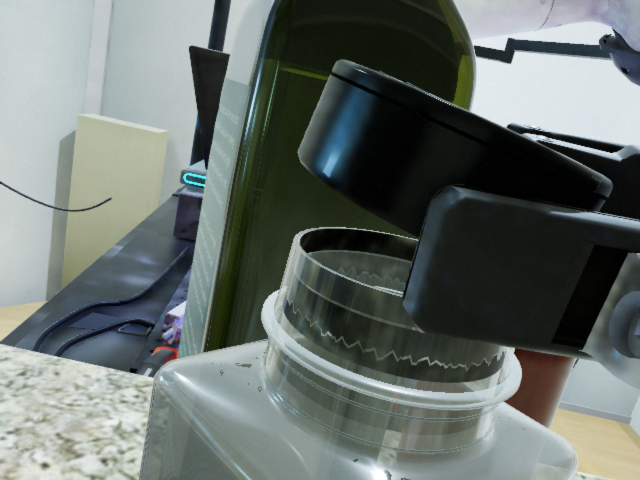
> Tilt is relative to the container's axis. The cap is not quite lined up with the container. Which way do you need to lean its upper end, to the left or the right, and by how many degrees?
To the left, 12°
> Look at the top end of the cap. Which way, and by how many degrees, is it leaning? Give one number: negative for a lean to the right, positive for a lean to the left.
-12°
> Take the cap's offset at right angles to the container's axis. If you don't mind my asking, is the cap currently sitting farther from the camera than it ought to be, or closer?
closer
